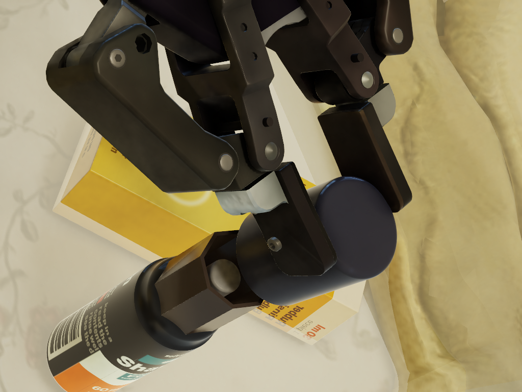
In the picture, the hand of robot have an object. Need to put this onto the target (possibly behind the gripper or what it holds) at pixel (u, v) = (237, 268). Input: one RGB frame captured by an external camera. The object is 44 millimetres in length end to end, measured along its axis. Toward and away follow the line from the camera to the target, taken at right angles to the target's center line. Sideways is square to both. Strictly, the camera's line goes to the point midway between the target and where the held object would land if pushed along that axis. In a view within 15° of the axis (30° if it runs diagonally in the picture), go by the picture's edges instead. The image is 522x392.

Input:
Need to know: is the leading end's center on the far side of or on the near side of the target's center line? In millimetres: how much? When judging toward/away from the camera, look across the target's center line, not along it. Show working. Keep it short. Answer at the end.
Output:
Leading end at [277, 255], target at [237, 268]
Gap along the axis ≈ 5.1 mm
Pushed straight on, it lands at [269, 260]
Its miss has a component of 31.8 px to the far side
Scale that way ≈ 2.4 px/mm
Offset = 31.8 / 2.4 = 13.2 mm
So: far side, 13.2 mm

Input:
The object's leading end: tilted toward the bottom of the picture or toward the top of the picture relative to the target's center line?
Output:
up
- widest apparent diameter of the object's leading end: 102 px
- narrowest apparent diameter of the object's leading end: 78 px
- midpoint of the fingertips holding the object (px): [351, 239]
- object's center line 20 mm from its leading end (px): [313, 242]
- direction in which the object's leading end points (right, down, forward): [-0.59, 0.24, 0.77]
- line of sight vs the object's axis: 40°
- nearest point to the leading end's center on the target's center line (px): [245, 264]
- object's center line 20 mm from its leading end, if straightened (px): [308, 238]
